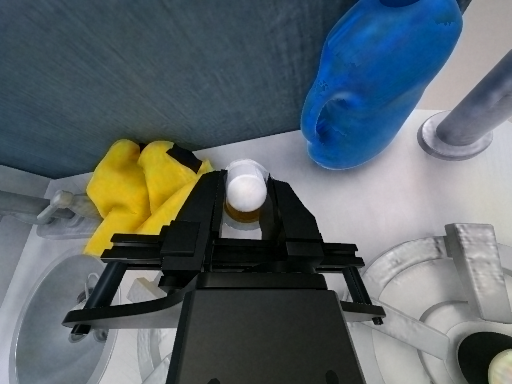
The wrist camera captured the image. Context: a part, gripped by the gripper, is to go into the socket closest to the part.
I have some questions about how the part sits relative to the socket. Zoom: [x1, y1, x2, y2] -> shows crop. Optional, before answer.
[180, 80, 350, 250]
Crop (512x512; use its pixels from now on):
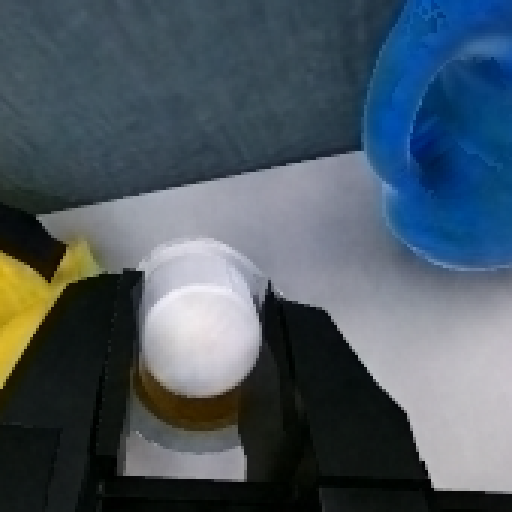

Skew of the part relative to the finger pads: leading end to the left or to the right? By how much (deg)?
1 degree left

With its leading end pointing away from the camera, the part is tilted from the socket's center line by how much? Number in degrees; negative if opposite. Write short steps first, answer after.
If it were straight, the part would be seen about 12° from end-on
It's seen about 18° from end-on
Its rear end leans 18 - 12 = 6° further from the camera, so its leading end points nearer to the camera
Answer: -6

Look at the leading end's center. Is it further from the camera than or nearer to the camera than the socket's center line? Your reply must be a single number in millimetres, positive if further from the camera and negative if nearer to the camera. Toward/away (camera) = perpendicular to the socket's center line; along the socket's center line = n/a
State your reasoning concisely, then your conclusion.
Leading end at (193, 298), socket at (203, 362)
Gap along the axis ≈ 1.9 mm
Pushed straight in, it lands at (192, 296)
Its miss has a component of 66.1 px nearer to the camera
Scale that way ≈ 4.63 px/mm
Offset = 66.1 / 4.63 = 14.3 mm
Answer: -14.3

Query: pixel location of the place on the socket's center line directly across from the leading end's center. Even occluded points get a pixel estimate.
(204, 365)
